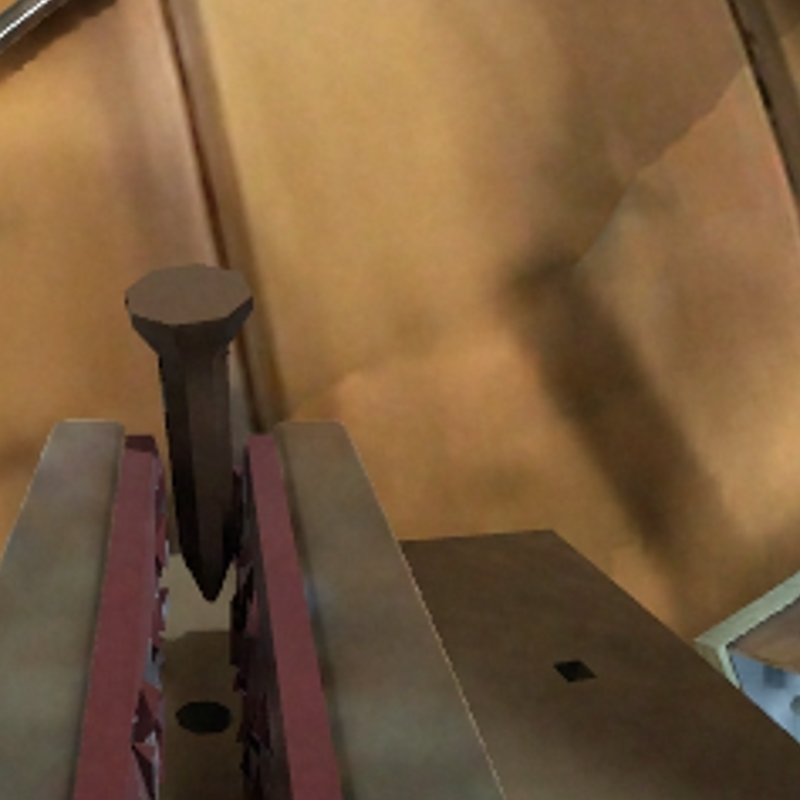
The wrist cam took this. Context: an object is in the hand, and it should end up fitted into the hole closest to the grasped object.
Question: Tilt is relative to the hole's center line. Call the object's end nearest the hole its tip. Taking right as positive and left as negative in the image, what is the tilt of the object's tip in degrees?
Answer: 5°
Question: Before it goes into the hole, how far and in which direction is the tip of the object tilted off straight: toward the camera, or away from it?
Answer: 17° away from the camera
